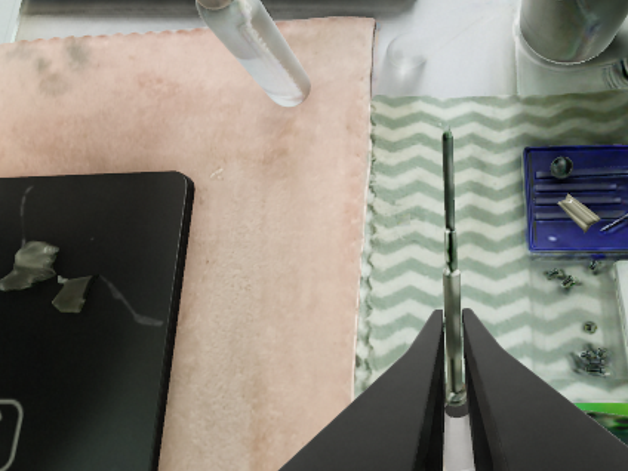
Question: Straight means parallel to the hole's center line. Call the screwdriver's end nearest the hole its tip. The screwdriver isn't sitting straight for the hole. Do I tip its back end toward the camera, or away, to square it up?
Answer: Away

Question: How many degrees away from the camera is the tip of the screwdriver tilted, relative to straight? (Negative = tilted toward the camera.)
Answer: 18.4°

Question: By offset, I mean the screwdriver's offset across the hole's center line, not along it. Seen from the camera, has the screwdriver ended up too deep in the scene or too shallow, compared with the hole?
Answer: Too shallow

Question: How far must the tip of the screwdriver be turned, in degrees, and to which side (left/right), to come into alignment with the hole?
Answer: 3.5 degrees, right

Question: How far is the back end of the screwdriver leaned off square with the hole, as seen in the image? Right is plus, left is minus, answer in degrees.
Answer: 3.5°

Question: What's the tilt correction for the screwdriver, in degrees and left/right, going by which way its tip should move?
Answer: 3.5° right
